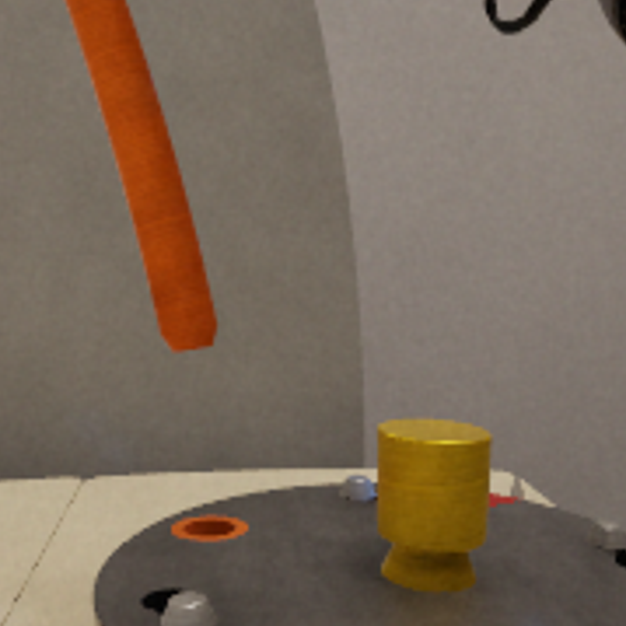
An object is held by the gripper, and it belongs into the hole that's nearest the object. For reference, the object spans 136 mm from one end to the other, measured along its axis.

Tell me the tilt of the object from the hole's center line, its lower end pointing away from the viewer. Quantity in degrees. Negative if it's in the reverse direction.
-2
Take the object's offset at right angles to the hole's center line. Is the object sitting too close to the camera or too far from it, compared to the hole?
Too close
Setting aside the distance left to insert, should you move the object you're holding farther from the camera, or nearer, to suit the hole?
Farther
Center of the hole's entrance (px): x=209, y=528
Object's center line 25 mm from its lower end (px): x=165, y=229
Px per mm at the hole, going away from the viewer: 1.4
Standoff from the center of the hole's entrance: 0.0418 m
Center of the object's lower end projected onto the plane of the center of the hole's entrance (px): x=207, y=541
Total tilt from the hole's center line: 7°
